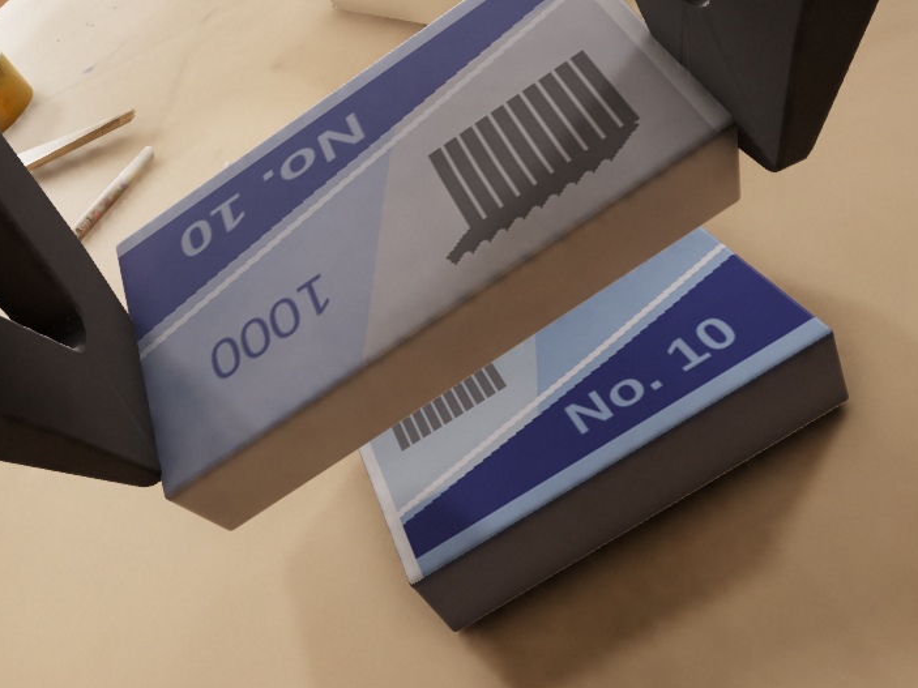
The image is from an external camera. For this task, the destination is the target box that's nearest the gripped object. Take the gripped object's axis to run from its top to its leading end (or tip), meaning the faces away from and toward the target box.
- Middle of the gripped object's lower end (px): (419, 252)
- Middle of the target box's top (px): (541, 360)
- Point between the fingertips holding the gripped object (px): (431, 293)
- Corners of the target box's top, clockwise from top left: (322, 385), (645, 181), (848, 326), (410, 588)
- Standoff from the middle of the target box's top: 25 mm
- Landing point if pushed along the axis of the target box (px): (498, 380)
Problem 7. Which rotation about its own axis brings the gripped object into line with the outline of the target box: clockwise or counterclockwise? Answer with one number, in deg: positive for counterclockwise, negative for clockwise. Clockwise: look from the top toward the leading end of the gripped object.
0
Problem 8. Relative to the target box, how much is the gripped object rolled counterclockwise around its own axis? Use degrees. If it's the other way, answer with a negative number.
0
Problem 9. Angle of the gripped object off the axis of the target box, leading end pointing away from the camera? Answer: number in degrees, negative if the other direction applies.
16
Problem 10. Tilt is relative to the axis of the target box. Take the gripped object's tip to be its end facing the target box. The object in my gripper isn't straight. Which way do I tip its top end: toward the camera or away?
Away from the camera.
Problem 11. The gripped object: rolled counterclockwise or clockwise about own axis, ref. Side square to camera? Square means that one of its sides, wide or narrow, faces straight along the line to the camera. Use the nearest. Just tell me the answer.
Counterclockwise
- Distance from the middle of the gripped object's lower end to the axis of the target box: 6 mm
